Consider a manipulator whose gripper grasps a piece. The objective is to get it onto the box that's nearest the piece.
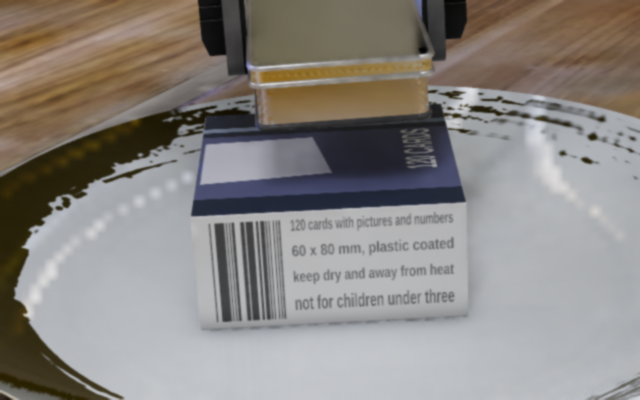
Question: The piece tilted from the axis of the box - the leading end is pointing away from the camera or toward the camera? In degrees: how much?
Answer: away, 0.8 degrees

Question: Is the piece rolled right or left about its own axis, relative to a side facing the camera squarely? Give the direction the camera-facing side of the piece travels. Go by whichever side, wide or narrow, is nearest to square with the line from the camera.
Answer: right

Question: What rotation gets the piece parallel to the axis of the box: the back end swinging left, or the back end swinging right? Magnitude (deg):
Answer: right, 0.6 degrees

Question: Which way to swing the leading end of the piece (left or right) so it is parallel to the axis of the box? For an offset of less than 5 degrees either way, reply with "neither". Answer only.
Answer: neither

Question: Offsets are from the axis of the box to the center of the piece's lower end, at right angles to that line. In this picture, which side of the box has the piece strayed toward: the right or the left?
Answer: It has strayed toward the right.

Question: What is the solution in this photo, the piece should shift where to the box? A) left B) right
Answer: A

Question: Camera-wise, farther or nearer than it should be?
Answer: Farther

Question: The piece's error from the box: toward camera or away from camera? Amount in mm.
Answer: Away from camera, 5.3 mm.

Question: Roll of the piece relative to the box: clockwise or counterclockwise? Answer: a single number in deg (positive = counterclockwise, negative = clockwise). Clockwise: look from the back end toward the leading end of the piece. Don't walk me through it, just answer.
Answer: 1.8

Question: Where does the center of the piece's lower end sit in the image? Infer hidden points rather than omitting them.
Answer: (337, 83)

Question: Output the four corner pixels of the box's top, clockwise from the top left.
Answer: (204, 114), (442, 102), (468, 202), (188, 216)

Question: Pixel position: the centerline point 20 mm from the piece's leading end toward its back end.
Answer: (333, 20)

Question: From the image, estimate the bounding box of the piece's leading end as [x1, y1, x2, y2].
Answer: [253, 40, 434, 133]

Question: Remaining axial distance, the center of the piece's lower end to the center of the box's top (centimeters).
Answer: 2.09 cm

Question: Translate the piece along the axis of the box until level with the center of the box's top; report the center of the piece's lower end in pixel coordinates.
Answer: (340, 147)

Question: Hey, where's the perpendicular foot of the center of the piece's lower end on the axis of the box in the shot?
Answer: (322, 90)

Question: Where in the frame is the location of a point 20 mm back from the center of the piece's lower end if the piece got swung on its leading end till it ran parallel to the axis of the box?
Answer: (334, 19)
